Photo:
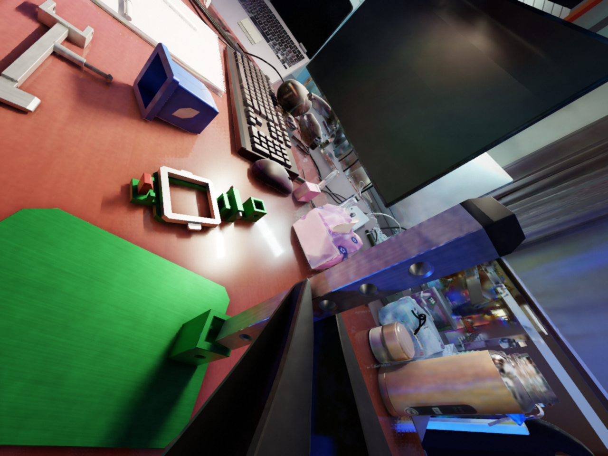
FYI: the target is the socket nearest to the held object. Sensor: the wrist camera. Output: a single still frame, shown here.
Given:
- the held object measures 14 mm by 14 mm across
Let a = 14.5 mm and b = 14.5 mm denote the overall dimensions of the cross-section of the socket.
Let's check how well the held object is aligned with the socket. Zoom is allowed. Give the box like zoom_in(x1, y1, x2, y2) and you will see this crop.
zoom_in(170, 280, 280, 390)
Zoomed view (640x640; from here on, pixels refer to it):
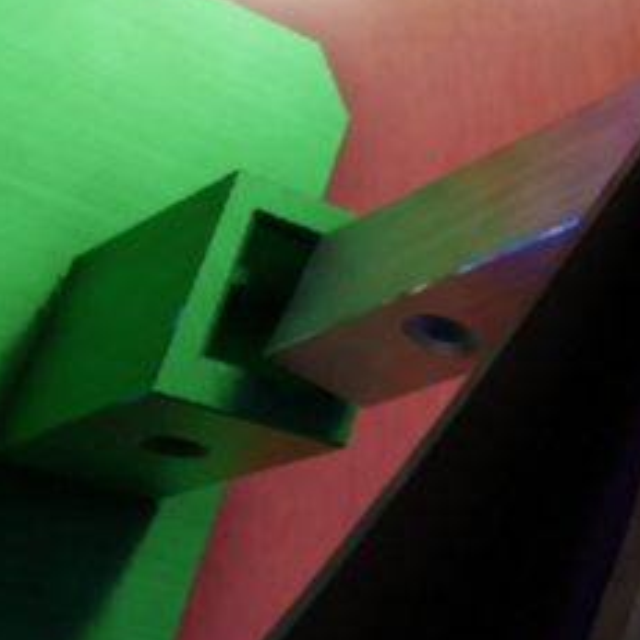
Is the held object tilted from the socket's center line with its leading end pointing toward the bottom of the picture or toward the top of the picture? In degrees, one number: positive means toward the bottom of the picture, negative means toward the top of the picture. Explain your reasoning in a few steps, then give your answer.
Leading end at (330, 325)
30 mm back along its center line: (483, 260)
If it were straight, that would be at (486, 266)
The difference has a component of 6.0 px toward the top of the picture
At about 10.23 px/mm, that's 6.0 / 10.23 = 0.6 mm
Its back end leans asin(0.6 / 30) = 1° that way, so its leading end points toward the bottom of the picture
So: +1
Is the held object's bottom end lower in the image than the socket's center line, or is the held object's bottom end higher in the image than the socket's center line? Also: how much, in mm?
Lower, 3.7 mm
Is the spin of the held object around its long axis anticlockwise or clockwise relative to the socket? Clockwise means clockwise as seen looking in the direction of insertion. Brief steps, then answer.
Across its leading end, its midline runs from (304, 383) to (355, 271)
Matched to the socket, that would run from (312, 386) to (348, 267)
So it's rolled about 9° clockwise
So: Clockwise
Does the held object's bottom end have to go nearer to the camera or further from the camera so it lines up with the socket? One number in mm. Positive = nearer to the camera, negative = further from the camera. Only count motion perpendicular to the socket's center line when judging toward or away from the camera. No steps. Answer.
+3.4
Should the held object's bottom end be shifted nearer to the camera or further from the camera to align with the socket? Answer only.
Nearer
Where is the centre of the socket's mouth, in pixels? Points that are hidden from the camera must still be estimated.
(291, 304)
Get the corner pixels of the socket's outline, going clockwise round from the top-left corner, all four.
(256, 214), (369, 257), (327, 397), (201, 359)
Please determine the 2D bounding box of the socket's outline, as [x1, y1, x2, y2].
[201, 214, 369, 397]
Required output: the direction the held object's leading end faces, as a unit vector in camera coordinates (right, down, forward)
[-0.72, 0.49, 0.49]
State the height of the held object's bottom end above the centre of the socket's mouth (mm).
1.3 mm
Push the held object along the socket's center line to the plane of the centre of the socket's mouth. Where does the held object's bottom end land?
(325, 327)
